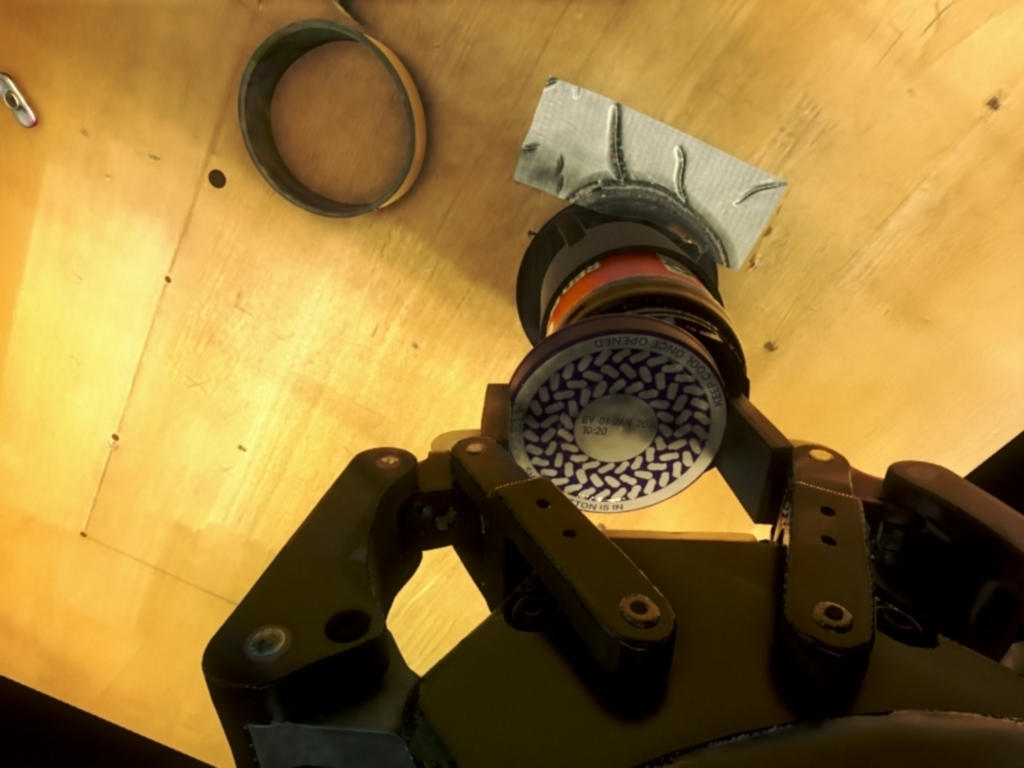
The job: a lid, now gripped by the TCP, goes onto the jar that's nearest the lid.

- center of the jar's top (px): (653, 412)
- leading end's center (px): (611, 413)
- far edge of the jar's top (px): (670, 488)
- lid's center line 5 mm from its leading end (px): (613, 423)
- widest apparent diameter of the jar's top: 192 px
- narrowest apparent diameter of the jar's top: 162 px
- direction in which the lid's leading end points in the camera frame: [0.01, -0.51, 0.86]
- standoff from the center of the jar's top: 7.3 mm
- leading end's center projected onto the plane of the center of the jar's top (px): (609, 402)

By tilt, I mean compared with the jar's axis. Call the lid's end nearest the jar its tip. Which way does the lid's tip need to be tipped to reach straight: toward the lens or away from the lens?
Away from the lens, by 6°.

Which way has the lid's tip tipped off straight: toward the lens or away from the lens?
Toward the lens, by 6°.

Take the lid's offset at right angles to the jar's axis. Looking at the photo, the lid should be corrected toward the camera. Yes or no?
No

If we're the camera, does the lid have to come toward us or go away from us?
away from us

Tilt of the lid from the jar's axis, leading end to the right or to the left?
left

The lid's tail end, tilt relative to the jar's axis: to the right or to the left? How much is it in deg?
right, 3°
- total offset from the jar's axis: 14.3 mm
